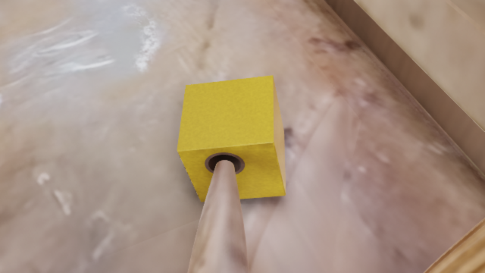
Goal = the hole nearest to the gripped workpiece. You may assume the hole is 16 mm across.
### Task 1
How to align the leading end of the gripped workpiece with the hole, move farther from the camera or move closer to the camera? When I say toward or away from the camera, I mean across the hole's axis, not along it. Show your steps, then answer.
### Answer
Leading end at [225, 163], hole at [224, 164]
Gap along the axis ≈ 6.4 mm
Pushed straight in, it lands at [225, 152]
Its miss has a component of 12.1 px closer to the camera
Scale that way ≈ 1.24 px/mm
Offset = 12.1 / 1.24 = 9.8 mm
Final answer: Farther
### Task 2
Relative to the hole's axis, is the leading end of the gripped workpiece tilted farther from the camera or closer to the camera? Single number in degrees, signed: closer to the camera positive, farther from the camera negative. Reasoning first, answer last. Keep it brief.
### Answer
If it were straight, the gripped workpiece would be seen about 54° from end-on
It's seen about 46° from end-on
Its tail end leans 54 - 46 = 8° closer to the camera, so its leading end points farther from the camera
Final answer: -8
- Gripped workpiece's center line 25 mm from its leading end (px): [222, 205]
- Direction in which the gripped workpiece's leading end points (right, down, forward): [0.02, -0.68, 0.74]
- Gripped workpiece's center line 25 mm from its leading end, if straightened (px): [222, 210]
